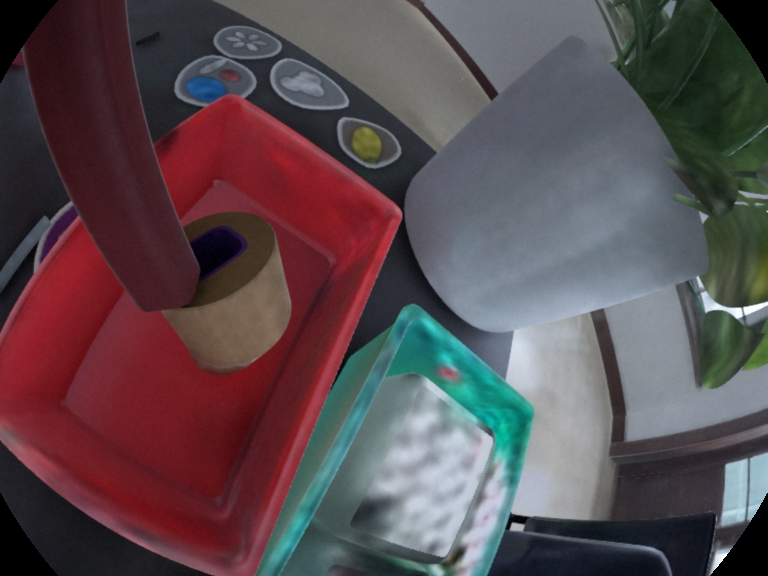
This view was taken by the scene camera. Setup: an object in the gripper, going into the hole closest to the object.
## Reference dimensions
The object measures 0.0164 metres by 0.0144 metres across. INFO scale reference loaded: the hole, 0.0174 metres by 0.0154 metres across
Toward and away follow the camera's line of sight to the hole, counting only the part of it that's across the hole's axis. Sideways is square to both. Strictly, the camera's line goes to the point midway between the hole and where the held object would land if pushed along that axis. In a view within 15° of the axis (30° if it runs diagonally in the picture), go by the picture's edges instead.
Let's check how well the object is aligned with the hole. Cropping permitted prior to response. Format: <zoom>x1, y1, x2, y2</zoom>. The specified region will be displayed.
<zoom>0, 110, 420, 530</zoom>
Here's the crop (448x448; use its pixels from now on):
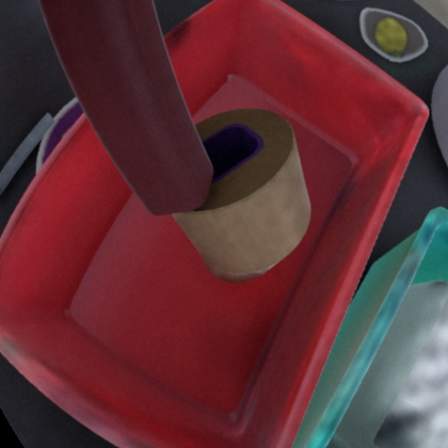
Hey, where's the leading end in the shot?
x=180, y=188
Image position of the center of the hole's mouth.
x=221, y=151
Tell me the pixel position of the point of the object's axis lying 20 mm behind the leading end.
x=141, y=117
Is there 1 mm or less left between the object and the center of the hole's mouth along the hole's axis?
yes
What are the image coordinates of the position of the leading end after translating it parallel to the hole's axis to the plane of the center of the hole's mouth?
x=181, y=190
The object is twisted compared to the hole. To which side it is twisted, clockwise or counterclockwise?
Clockwise
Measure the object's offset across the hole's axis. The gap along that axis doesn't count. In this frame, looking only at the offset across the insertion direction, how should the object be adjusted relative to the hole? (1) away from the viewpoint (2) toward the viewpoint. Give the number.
1
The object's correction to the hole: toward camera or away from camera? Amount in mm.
Away from camera, 6 mm.
